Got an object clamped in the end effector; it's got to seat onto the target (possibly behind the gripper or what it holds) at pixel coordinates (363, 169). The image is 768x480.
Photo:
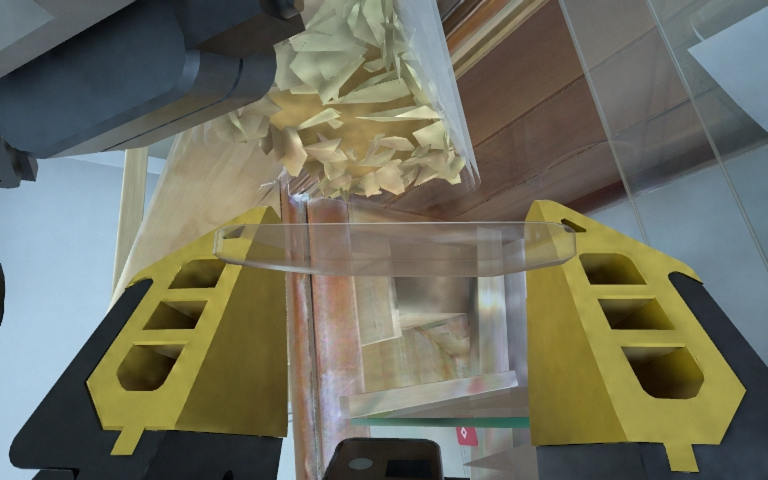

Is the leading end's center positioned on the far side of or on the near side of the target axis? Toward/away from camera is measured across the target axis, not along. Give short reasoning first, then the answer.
Leading end at (401, 249), target at (363, 169)
Gap along the axis ≈ 33.2 mm
Pushed straight on, it lands at (386, 147)
Its miss has a component of 19.3 px to the near side
Scale that way ≈ 1.61 px/mm
Offset = 19.3 / 1.61 = 12.0 mm
Answer: near side
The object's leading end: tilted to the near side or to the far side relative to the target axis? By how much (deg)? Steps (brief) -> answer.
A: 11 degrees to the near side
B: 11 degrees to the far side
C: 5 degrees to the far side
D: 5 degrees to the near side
If it were straight, the object would be seen about 73° from end-on
It's seen about 84° from end-on
Its back end leans 84 - 73 = 11° to the far side, so its leading end points to the near side
Answer: A
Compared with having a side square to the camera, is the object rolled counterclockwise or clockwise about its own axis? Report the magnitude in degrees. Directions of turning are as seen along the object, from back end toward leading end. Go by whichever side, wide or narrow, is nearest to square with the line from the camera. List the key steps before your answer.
Across its leading end, its midline runs from (286, 249) to (524, 249)
Square to the camera, that would run from (283, 249) to (522, 249)
So it's rolled about 4° counterclockwise
Answer: counterclockwise, 4 degrees
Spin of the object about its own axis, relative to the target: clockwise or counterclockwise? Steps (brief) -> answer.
Across its leading end, its midline runs from (286, 249) to (524, 249)
Matched to the target, that would run from (302, 252) to (527, 245)
So it's rolled about 17° clockwise
Answer: clockwise
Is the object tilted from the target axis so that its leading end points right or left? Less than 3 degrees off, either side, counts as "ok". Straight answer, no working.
right
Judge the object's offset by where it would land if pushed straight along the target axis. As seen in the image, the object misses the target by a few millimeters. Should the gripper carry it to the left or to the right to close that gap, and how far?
To the left, 8.2 mm
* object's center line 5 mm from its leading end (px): (401, 267)
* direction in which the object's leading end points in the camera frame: [0.01, -0.99, 0.12]
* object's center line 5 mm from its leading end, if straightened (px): (403, 266)
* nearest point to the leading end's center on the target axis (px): (375, 264)
